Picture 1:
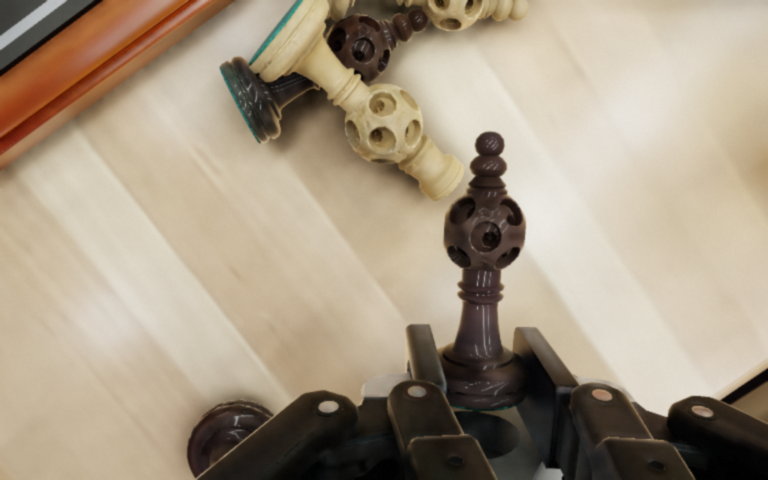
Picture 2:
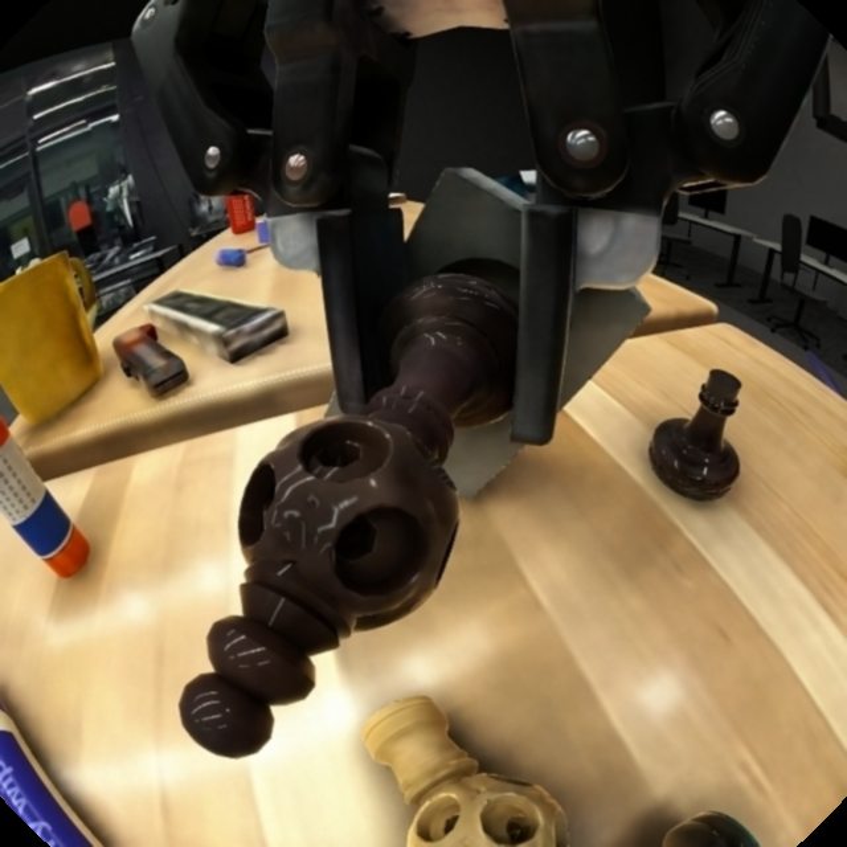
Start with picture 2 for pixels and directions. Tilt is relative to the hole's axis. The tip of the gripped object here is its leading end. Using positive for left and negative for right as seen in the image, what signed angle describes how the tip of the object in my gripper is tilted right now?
-3°

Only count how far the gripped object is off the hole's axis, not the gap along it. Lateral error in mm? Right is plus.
-3 mm
